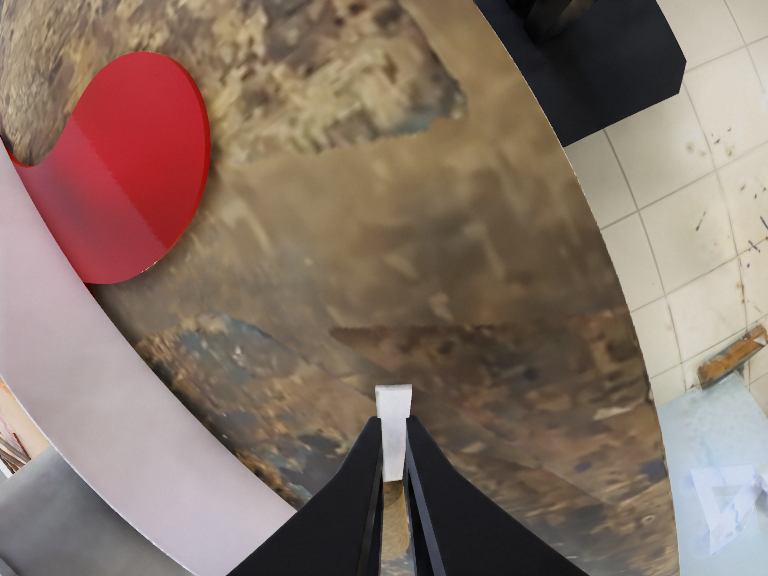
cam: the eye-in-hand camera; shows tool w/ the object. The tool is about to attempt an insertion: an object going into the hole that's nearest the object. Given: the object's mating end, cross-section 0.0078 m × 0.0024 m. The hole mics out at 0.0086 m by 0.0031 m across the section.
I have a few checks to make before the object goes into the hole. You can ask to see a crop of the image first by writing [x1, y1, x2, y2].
[330, 410, 440, 520]
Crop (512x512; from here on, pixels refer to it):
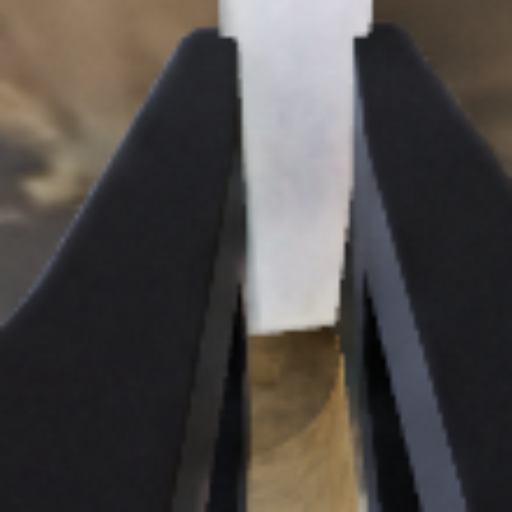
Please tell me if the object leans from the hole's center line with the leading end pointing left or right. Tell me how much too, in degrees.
5 degrees left
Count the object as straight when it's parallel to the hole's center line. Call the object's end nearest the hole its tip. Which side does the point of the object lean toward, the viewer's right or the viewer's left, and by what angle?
The viewer's left, 5°
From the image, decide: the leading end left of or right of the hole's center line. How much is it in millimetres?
5.5 mm right
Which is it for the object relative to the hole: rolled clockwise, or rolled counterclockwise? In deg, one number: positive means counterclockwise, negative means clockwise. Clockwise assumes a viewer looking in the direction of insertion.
11
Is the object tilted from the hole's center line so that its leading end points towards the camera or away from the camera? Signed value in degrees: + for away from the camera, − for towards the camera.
1
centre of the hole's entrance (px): [217, 366]
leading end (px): [291, 322]
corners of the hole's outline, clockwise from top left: [162, 342], [282, 356], [273, 390], [151, 375]
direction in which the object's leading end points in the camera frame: [0.01, 0.92, 0.40]
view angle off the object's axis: 38 degrees
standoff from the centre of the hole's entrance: 3.9 mm
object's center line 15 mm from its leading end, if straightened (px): [271, 174]
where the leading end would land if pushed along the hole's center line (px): [296, 356]
